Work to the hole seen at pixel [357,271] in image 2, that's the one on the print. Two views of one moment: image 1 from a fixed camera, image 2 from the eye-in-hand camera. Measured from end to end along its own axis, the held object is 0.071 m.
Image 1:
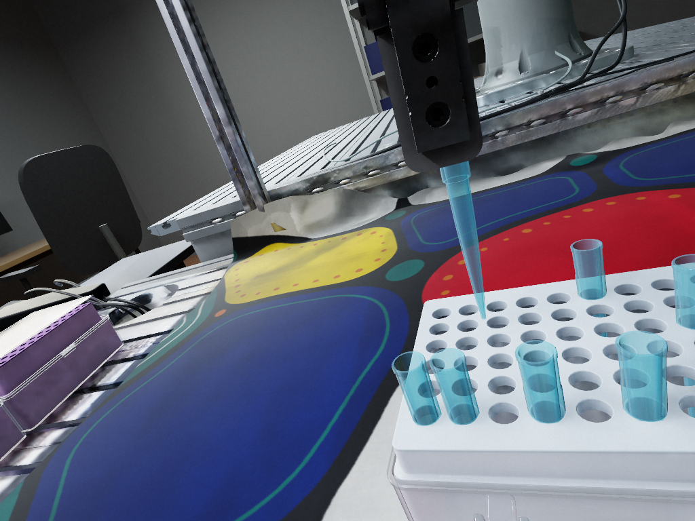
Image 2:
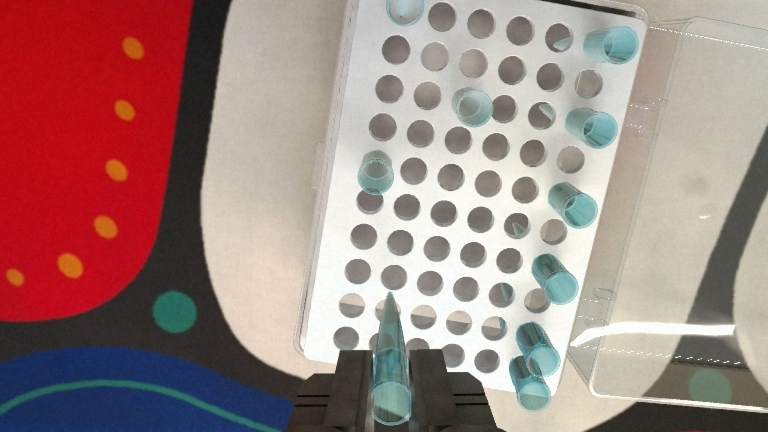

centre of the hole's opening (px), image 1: (497, 306)
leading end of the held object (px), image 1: (483, 318)
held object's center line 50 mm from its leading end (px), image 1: (458, 185)
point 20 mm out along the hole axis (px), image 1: (486, 259)
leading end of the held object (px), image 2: (390, 293)
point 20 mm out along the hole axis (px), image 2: (355, 295)
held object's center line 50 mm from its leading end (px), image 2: (390, 361)
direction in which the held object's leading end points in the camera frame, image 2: [0.00, -0.20, 0.98]
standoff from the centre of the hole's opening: 2 mm
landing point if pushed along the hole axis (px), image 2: (389, 291)
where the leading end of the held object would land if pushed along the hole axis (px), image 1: (484, 322)
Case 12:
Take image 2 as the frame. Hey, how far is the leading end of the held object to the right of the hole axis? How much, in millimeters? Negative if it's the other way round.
9
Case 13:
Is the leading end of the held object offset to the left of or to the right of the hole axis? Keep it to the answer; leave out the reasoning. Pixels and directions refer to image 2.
right
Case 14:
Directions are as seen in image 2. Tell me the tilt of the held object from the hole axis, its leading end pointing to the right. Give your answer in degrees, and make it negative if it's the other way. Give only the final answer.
0.5
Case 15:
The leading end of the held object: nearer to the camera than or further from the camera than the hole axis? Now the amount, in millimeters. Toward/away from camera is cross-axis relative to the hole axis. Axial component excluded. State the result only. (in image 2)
further, 6 mm
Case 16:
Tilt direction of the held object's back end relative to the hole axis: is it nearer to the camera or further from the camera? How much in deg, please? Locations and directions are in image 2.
nearer, 2.5°
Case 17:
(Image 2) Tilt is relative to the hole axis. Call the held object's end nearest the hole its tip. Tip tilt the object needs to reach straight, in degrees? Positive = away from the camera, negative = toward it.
-2.5°
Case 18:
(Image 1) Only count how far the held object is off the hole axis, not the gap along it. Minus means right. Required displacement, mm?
-6 mm
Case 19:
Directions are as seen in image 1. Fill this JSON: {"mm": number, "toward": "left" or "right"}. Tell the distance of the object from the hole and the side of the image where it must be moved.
{"mm": 6, "toward": "right"}
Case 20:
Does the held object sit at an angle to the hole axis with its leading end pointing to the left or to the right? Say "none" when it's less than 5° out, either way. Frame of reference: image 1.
none
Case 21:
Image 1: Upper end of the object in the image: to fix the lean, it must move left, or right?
left
